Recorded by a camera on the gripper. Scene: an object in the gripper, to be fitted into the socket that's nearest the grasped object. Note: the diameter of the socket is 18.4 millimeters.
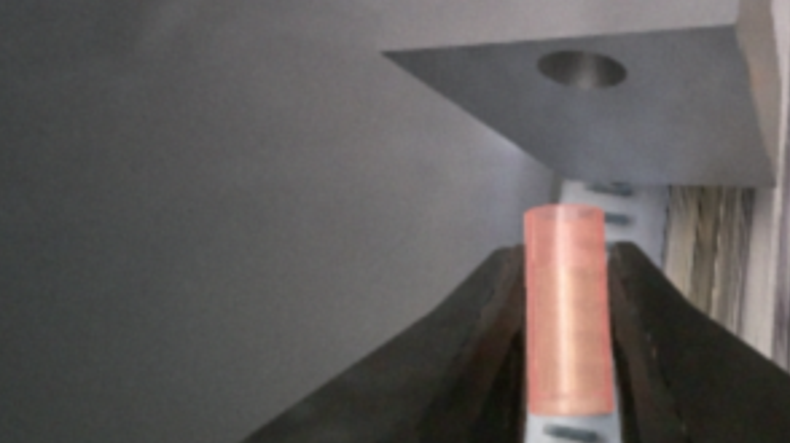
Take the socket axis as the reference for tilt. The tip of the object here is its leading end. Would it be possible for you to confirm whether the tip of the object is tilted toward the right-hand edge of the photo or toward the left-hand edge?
It is tilted toward the left-hand edge.
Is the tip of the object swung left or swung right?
It's swung left.
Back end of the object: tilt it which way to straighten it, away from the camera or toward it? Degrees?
Away from the camera, 4°
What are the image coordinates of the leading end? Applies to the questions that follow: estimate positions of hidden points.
(563, 213)
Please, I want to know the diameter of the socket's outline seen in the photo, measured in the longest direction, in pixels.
90
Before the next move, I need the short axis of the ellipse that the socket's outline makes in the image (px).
36
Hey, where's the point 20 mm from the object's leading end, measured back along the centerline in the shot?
(567, 321)
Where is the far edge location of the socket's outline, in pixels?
(579, 87)
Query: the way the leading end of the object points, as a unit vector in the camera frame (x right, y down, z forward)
[-0.02, -0.96, 0.28]
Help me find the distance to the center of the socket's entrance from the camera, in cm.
12.3 cm
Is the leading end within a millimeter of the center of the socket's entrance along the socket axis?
no
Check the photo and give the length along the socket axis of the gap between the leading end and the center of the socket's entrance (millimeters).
30.1
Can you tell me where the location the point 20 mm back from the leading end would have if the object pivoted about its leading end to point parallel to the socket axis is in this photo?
(550, 321)
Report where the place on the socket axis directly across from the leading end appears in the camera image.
(563, 215)
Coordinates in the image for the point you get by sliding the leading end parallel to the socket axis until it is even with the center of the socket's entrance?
(582, 66)
